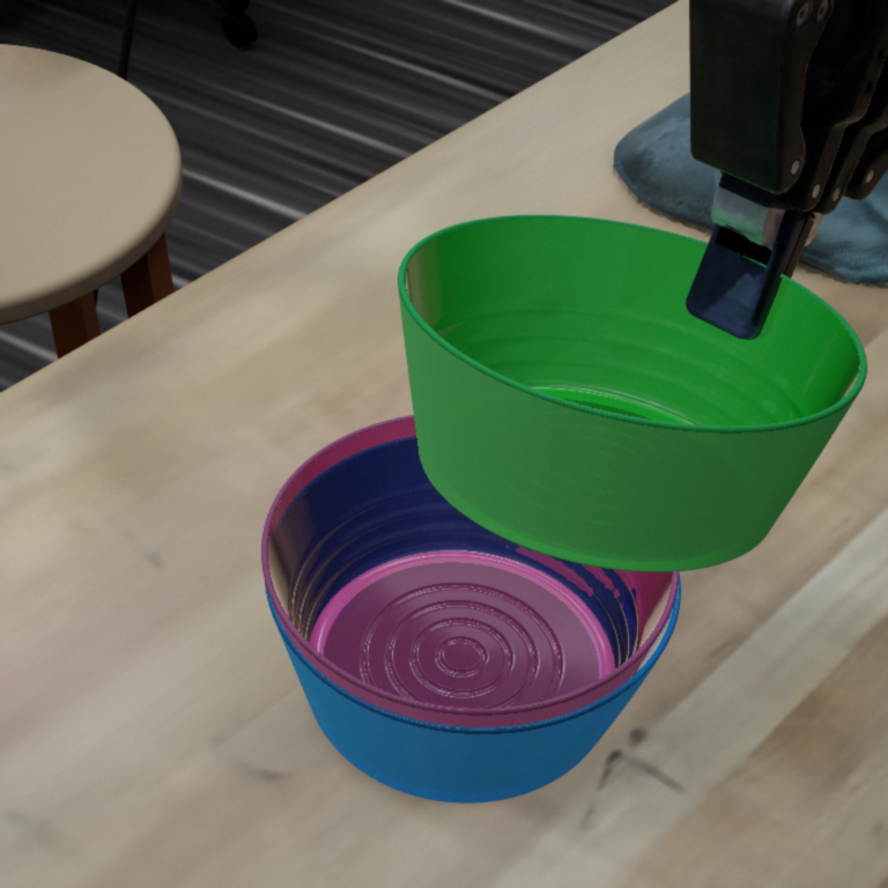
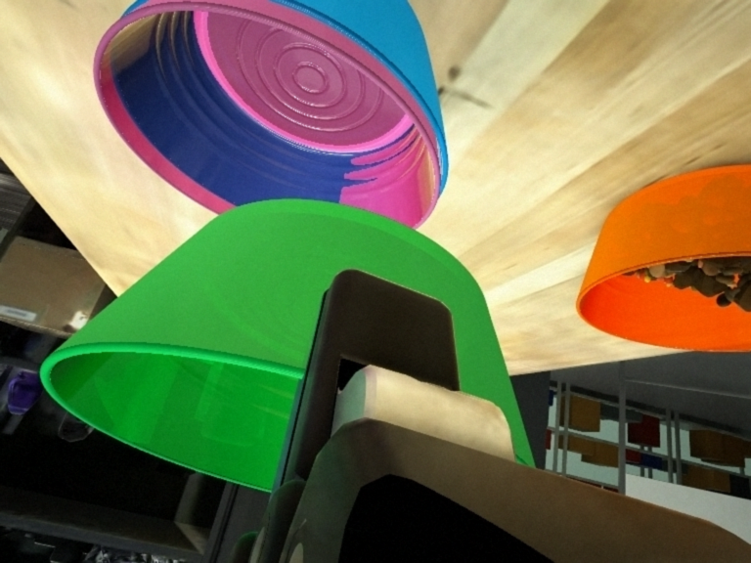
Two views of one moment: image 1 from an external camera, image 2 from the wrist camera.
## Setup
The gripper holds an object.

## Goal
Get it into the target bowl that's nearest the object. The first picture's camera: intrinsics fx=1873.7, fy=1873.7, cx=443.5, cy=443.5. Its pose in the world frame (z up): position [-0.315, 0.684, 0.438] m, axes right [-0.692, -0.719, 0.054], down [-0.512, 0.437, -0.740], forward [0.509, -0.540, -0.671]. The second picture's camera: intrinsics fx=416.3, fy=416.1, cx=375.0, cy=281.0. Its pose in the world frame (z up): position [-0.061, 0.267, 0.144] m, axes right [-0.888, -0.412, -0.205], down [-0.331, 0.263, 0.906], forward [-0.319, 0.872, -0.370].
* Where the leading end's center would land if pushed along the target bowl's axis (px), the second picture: (367, 192)
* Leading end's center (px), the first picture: (595, 479)
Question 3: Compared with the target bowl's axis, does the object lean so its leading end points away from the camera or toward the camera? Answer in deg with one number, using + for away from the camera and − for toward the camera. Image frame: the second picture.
14.4
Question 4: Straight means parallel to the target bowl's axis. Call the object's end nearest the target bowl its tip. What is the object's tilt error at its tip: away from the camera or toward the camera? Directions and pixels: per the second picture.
The tip is off by 14.4° away from the camera.
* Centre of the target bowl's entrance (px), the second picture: (276, 168)
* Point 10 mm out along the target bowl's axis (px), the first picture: (471, 524)
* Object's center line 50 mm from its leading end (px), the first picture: (635, 309)
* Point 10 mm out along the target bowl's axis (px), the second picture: (267, 191)
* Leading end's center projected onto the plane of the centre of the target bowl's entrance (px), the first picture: (577, 596)
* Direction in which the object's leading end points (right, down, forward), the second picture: [0.17, -0.79, 0.59]
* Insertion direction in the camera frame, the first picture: [-0.05, 0.74, 0.67]
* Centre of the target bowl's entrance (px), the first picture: (469, 549)
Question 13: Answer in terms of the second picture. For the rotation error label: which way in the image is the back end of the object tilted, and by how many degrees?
Left, 2.8°
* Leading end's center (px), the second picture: (339, 305)
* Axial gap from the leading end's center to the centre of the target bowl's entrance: 45 mm
